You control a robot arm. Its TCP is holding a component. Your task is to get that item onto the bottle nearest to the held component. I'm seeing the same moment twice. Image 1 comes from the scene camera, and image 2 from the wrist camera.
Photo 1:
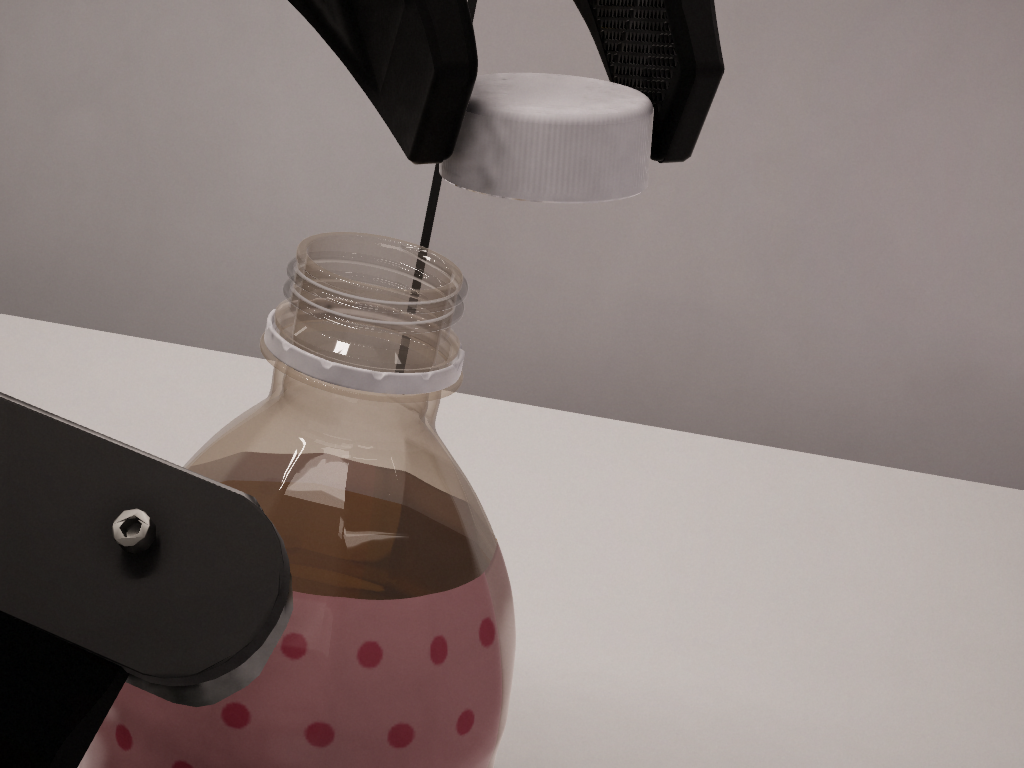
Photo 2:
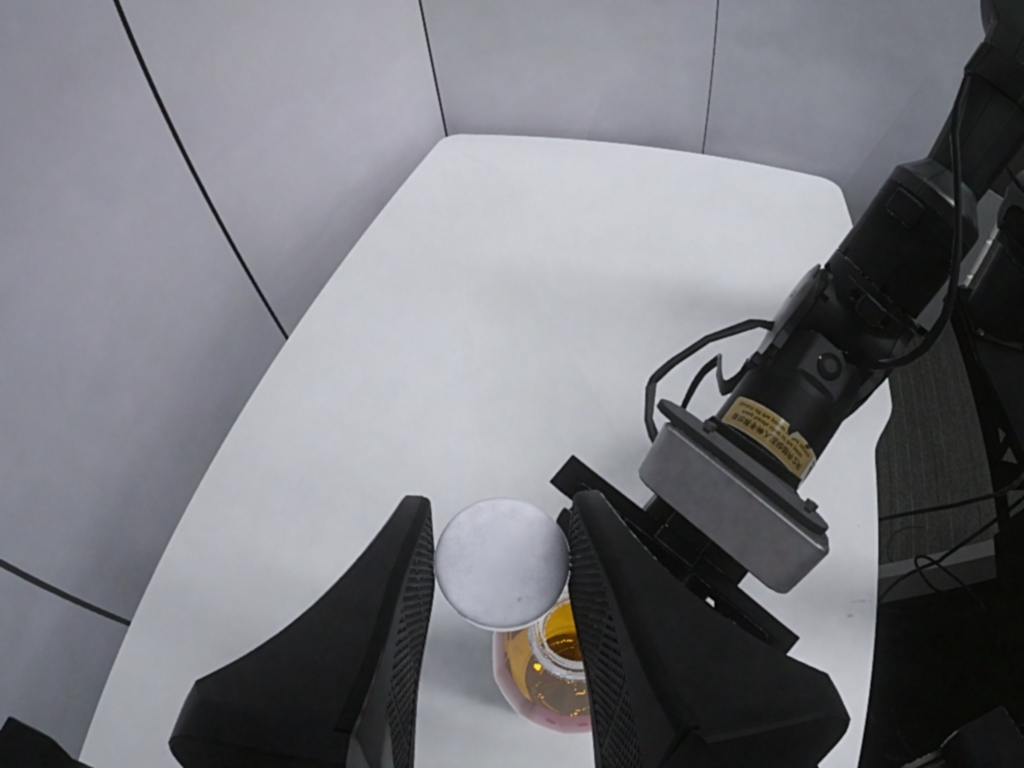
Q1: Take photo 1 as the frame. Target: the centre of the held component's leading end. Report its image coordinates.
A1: (543,179)

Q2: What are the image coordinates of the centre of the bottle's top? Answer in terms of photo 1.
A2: (381,260)

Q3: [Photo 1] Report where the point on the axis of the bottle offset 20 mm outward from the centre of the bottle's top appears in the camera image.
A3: (406,131)

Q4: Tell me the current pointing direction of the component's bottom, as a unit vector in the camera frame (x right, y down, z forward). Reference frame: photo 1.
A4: [-0.06, 0.96, 0.29]

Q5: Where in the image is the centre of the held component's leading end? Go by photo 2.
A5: (502,569)

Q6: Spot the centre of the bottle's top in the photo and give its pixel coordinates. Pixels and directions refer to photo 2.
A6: (579,622)

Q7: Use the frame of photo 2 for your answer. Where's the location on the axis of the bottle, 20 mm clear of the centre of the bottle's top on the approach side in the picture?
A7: (580,607)

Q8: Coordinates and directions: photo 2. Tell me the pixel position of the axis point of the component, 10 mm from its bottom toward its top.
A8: (502,562)

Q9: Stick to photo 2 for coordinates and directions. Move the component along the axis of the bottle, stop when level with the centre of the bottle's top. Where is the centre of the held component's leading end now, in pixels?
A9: (511,587)

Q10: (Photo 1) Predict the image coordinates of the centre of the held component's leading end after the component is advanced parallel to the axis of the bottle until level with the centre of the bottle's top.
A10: (519,295)

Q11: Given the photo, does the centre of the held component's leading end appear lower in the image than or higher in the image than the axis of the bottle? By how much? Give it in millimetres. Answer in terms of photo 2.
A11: higher, 10.5 mm

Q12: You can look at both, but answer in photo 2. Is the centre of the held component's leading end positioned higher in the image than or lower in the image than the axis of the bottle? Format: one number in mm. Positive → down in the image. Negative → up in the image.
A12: -10.5

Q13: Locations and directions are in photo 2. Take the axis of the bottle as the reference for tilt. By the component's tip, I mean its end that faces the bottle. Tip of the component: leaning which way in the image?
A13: Left

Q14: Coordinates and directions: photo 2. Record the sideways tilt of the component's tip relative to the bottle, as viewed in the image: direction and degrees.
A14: Left, 6°

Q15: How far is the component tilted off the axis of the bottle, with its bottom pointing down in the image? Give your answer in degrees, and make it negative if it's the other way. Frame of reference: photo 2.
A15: -6

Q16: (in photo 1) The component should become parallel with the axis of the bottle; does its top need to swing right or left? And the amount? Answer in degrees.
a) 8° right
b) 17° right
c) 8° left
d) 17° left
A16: a

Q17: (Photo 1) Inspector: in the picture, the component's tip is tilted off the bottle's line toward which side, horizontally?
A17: Right
